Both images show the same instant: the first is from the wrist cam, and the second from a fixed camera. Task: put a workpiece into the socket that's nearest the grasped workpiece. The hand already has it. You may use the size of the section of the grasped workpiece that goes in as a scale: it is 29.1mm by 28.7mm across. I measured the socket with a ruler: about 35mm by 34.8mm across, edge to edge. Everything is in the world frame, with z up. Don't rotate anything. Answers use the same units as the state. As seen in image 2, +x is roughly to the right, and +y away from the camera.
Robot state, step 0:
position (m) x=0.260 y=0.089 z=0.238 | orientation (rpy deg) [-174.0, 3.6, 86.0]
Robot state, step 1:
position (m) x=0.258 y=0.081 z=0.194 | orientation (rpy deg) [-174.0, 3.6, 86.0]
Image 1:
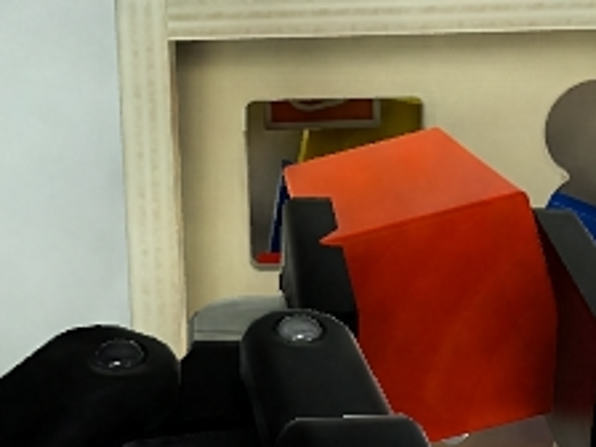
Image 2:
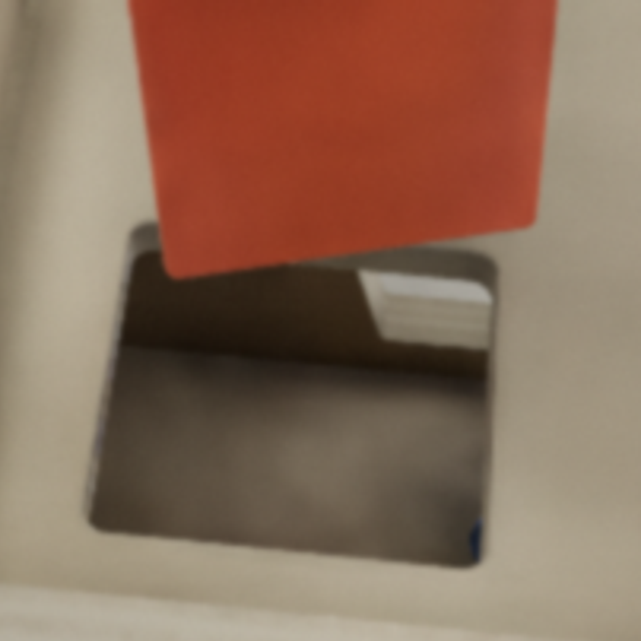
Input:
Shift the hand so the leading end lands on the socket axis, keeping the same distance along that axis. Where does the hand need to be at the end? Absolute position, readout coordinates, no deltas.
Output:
x=0.258 y=0.074 z=0.194

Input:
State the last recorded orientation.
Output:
[-174.0, 3.6, 86.0]

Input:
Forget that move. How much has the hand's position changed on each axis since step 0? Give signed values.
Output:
x=-0.002 y=-0.008 z=-0.044

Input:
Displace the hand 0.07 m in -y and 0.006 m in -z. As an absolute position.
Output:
x=0.258 y=0.011 z=0.188
